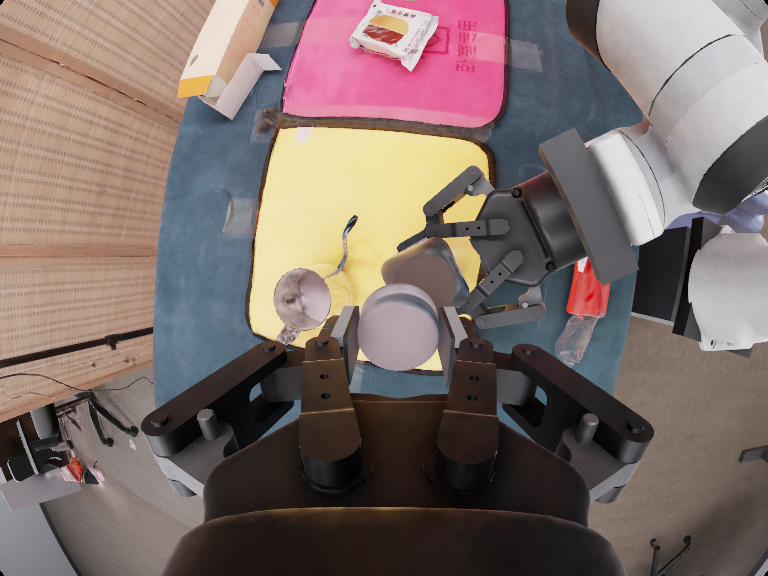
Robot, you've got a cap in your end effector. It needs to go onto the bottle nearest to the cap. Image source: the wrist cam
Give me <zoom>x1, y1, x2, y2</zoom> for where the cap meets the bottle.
<zoom>280, 230, 480, 430</zoom>
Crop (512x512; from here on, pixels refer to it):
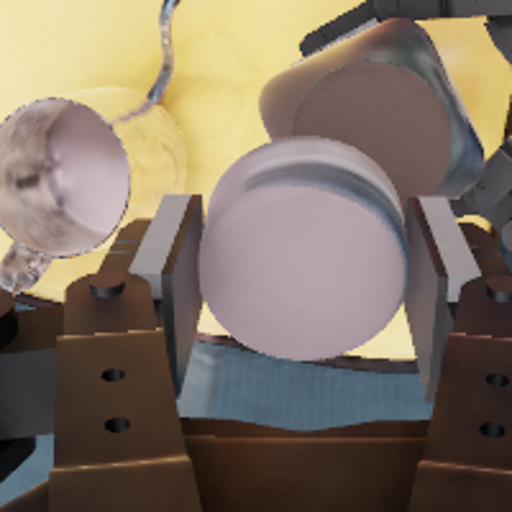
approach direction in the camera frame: [0.14, -0.06, 0.99]
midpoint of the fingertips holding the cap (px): (304, 255)
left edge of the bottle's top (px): (294, 145)
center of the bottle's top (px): (371, 145)
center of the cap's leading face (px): (304, 225)
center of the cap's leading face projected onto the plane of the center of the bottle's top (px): (307, 220)
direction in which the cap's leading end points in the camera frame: [0.05, -0.40, 0.91]
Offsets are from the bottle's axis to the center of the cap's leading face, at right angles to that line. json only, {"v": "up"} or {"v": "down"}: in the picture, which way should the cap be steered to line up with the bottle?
{"v": "up"}
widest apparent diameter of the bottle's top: 153 px
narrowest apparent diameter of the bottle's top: 150 px
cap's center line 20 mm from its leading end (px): (303, 279)
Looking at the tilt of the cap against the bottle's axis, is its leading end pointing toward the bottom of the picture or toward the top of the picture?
up
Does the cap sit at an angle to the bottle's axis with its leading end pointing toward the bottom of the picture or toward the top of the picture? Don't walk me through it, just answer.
up
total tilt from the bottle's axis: 21°
